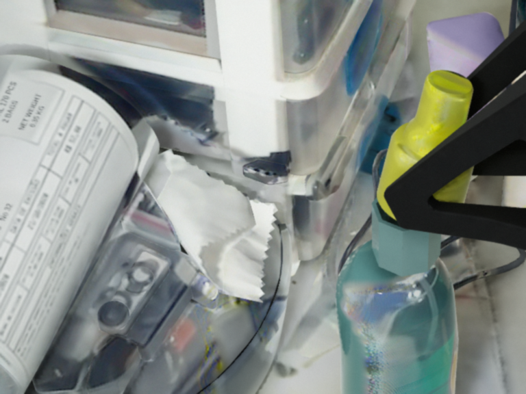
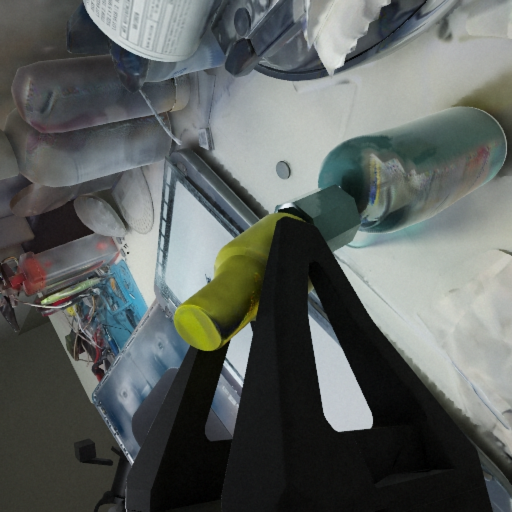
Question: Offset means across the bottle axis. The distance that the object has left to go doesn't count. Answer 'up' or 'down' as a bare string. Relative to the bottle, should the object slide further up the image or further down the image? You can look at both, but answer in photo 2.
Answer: up
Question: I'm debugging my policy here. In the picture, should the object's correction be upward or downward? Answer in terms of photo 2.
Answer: Upward
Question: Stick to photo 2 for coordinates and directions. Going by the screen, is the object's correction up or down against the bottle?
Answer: The correction is up on the screen.
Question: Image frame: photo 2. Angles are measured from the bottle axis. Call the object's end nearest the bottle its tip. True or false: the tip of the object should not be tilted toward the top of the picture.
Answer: True
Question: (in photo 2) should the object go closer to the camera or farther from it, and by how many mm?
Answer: closer to the camera, 1.3 mm
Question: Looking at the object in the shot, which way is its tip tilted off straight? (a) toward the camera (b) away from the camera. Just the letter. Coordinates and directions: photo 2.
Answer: b
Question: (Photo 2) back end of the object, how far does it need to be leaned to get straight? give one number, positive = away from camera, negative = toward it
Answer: +11°
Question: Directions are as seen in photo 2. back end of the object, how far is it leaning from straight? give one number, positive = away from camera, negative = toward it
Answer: -11°
